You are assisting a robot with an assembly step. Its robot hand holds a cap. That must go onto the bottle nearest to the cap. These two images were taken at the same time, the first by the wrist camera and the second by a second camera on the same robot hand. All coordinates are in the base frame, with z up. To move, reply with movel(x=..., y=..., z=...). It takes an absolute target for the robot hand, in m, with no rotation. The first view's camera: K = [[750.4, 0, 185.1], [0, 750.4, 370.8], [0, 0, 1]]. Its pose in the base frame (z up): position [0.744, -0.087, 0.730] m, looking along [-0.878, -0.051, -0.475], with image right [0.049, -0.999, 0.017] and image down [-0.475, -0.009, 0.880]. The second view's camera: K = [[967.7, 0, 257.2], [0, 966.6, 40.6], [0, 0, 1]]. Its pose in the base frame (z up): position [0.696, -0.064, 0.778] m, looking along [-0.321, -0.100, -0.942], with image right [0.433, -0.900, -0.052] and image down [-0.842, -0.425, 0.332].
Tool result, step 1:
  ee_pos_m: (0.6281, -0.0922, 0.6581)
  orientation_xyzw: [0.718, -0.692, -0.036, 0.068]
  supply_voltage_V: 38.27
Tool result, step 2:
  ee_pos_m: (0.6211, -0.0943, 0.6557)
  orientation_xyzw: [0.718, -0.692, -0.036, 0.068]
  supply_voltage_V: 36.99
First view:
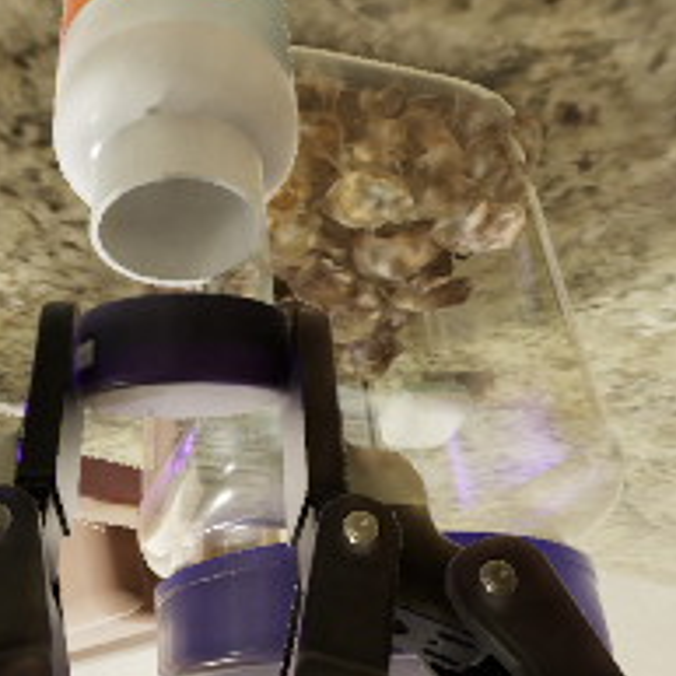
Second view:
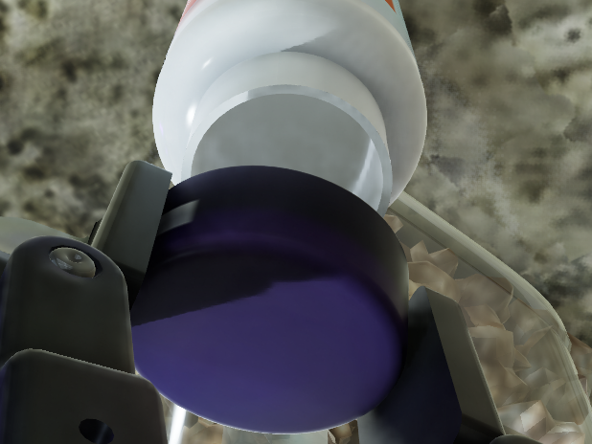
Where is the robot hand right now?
(0.6211, -0.0943, 0.6557)

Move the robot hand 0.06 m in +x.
movel(x=0.6811, y=-0.0943, z=0.6557)
